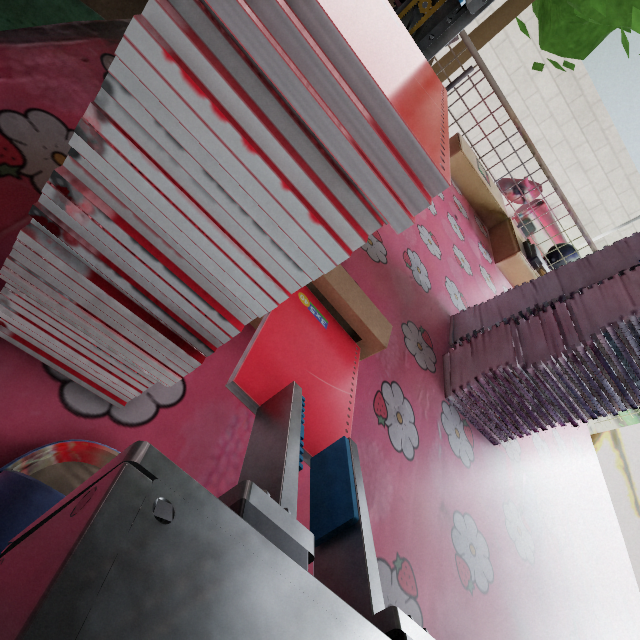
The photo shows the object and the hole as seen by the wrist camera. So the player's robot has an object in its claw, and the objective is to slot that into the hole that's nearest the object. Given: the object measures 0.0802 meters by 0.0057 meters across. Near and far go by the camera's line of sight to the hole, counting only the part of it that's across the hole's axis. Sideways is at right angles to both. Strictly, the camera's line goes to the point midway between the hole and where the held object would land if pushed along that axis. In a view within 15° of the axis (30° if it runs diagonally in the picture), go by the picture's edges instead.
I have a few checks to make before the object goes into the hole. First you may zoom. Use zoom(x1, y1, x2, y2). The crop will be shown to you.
zoom(210, 170, 460, 420)
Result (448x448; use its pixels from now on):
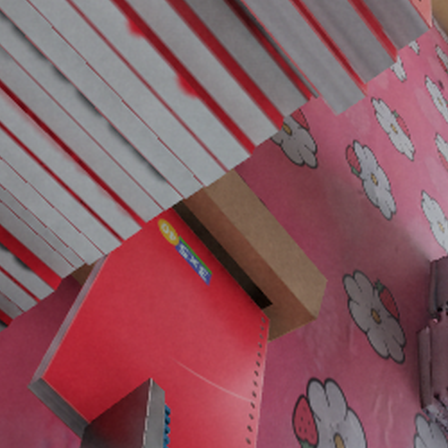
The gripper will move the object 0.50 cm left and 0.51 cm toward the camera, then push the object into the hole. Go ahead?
No. Tilt the object's back end 5.1° left and 8.8° away from the camera, pivoting on its leading end. Then make that move, and slide it straight in.
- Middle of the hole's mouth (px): (202, 238)
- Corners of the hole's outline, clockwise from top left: (127, 168), (142, 156), (273, 303), (256, 312)
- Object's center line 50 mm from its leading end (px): (187, 321)
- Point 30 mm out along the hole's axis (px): (180, 278)
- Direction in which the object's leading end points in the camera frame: [0.15, -0.48, 0.86]
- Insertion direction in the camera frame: [0.29, -0.56, 0.78]
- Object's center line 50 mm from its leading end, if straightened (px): (168, 331)
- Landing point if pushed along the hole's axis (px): (208, 252)
